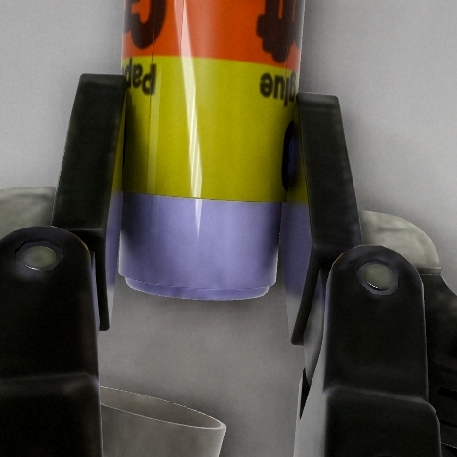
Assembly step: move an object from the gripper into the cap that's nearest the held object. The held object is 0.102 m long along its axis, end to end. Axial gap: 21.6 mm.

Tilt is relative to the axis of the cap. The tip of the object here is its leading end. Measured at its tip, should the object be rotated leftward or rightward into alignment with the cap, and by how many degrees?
Leftward, 12°
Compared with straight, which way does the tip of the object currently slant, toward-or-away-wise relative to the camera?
Away from the camera
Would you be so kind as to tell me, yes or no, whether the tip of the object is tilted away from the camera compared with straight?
Yes
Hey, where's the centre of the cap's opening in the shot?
(144, 405)
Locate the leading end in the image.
(197, 288)
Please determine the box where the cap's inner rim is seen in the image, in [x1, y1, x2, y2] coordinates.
[66, 383, 221, 427]
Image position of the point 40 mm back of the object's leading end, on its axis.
(212, 49)
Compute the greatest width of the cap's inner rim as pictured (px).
160 px
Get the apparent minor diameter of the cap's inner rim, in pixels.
20 px
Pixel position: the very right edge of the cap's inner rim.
(221, 424)
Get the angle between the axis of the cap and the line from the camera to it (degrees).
83 degrees
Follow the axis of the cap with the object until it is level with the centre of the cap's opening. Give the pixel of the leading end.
(163, 411)
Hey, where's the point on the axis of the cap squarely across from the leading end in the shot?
(178, 283)
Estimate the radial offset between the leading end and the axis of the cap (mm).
3.7 mm
